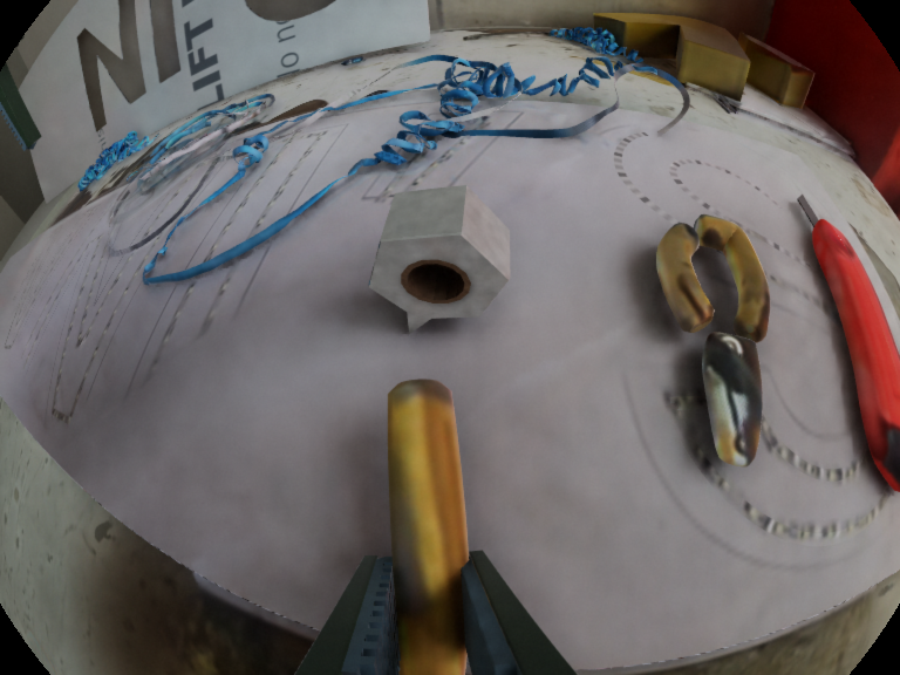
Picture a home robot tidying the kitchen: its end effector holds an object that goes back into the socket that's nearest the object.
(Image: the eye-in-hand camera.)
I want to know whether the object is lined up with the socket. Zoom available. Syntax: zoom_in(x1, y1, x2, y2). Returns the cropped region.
zoom_in(150, 170, 600, 620)
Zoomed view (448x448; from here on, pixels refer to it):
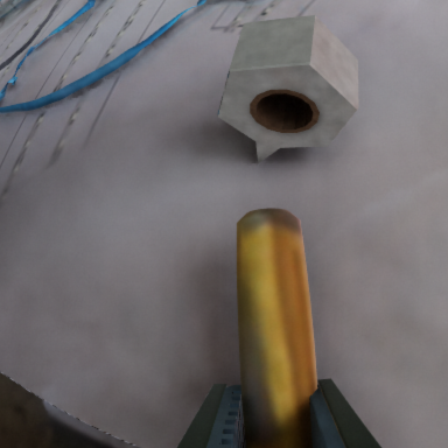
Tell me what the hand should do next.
Swing the object's back end 8° left and 9° towards the camera, pivoting on its leading end. Shift the object 0.25 cm away from the camera. Then push it straight in.
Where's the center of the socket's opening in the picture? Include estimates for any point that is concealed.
x=284, y=112
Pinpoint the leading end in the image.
x=269, y=212
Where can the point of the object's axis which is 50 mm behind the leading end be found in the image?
x=274, y=412
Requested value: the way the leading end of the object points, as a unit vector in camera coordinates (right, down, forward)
[-0.03, -0.94, 0.35]
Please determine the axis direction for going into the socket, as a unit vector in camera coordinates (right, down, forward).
[0.09, -0.86, 0.50]
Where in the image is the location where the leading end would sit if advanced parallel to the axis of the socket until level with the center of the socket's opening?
x=284, y=107
